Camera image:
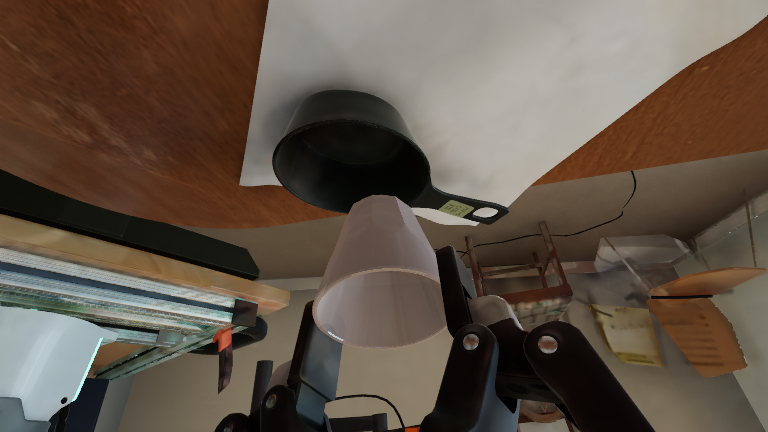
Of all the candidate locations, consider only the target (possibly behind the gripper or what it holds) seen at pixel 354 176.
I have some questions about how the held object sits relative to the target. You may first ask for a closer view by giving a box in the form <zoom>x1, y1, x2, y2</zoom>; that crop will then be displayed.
<zoom>170, 40, 540, 410</zoom>
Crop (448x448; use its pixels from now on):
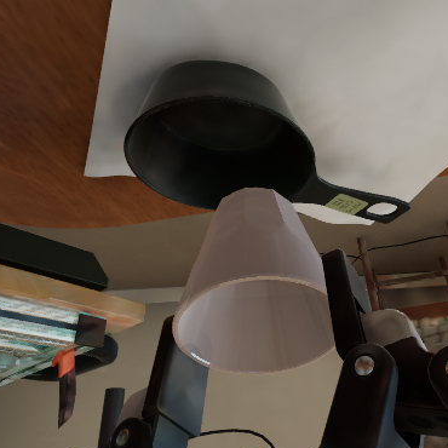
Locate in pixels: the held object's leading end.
(254, 217)
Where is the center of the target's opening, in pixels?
(223, 165)
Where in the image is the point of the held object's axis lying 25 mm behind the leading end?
(256, 260)
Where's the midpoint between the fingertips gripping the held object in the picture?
(260, 290)
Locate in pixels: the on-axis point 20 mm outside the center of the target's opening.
(223, 199)
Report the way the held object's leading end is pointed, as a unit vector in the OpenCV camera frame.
[-0.05, -0.66, 0.75]
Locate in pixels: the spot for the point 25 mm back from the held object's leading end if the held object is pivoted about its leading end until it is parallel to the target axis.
(256, 269)
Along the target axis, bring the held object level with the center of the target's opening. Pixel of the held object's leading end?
(251, 162)
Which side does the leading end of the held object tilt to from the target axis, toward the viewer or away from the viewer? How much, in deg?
16° away
